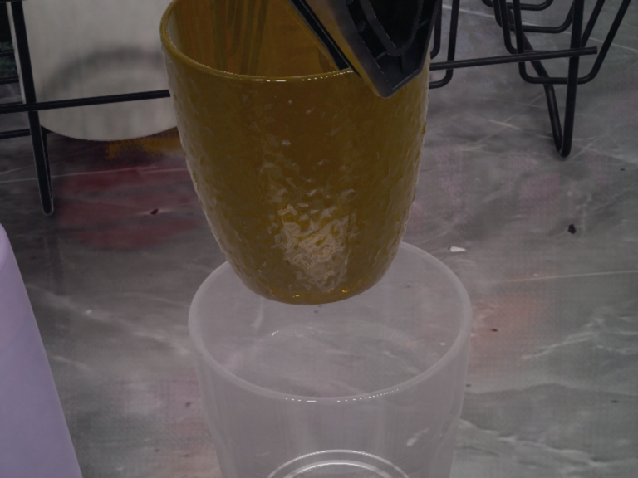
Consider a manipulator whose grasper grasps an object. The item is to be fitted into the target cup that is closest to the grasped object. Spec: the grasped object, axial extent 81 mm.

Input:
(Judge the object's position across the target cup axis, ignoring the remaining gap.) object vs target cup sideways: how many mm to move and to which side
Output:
4.2 mm, right
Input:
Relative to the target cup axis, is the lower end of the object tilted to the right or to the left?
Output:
Right
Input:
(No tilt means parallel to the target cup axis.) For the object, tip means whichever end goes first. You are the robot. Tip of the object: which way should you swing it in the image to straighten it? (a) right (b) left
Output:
b
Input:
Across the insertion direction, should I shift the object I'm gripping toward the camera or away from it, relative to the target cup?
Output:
I should shift it toward the camera.
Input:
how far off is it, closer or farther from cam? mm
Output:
farther, 13.5 mm
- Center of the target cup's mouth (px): (329, 309)
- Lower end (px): (313, 257)
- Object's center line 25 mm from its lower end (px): (308, 187)
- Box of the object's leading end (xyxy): [232, 212, 394, 307]
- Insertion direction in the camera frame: [0.03, 0.82, 0.57]
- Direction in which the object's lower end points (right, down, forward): [0.06, 0.82, 0.57]
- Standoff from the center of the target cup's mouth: 9.3 mm
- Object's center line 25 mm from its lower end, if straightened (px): (310, 187)
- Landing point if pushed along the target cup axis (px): (314, 283)
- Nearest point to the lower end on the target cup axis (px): (328, 284)
